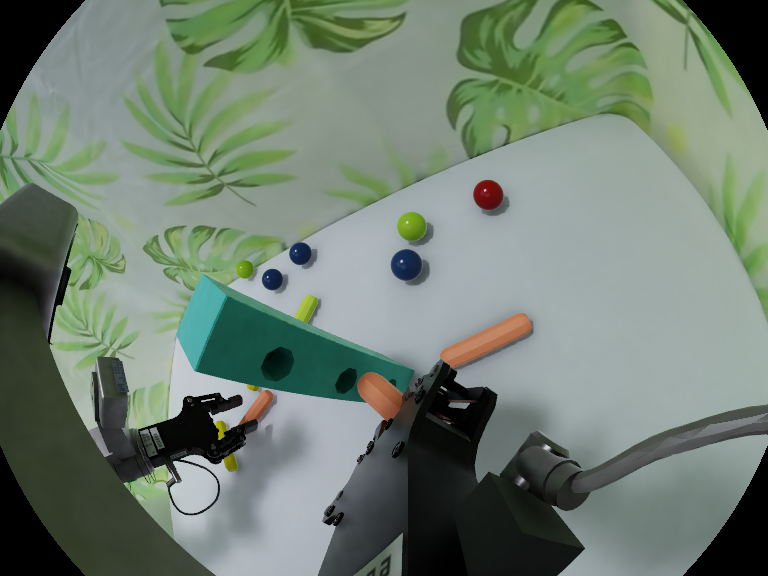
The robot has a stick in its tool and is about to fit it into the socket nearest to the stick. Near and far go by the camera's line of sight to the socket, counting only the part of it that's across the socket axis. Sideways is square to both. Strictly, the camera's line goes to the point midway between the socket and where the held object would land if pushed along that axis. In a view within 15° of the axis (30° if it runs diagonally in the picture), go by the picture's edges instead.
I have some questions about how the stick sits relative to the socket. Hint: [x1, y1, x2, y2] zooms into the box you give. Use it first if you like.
[310, 300, 420, 410]
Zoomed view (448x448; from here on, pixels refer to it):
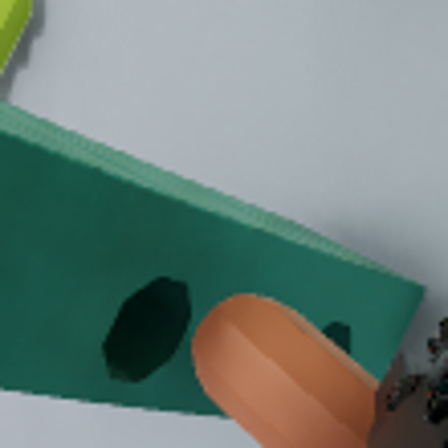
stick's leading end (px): (222, 325)
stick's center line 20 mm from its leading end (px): (305, 400)
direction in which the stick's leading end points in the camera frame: [-0.68, -0.43, 0.59]
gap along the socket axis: 0.0111 m
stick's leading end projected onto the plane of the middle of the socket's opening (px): (175, 297)
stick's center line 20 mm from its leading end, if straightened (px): (314, 380)

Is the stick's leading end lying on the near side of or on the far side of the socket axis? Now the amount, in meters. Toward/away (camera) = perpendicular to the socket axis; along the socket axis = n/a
0.0012 m to the far side

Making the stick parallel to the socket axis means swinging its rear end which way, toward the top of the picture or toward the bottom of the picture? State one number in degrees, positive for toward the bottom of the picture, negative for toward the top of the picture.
-10
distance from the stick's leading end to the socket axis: 0.0075 m
